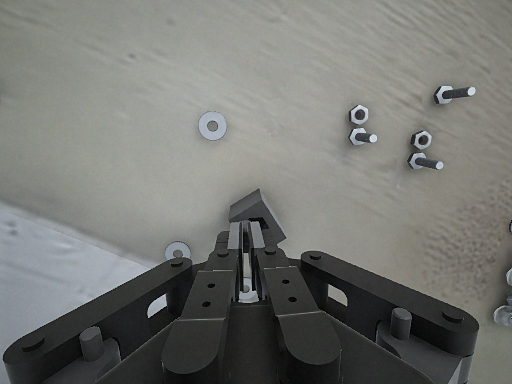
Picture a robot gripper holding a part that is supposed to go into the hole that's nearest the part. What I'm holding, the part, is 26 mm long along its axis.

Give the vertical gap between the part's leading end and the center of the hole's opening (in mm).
7.5 mm
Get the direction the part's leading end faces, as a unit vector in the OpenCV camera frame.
[-0.06, -0.26, 0.96]
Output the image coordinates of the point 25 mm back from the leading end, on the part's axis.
(245, 247)
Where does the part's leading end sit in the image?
(245, 229)
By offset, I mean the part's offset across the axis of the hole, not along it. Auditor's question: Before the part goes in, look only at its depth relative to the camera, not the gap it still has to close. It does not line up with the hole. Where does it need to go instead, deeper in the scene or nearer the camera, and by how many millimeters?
Deeper in the scene, 3.1 mm
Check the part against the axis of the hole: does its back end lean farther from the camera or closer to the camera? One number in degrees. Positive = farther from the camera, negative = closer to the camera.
1
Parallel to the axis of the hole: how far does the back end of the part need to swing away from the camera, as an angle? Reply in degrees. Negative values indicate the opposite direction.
-1
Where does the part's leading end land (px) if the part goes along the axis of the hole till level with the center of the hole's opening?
(244, 224)
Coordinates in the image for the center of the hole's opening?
(256, 228)
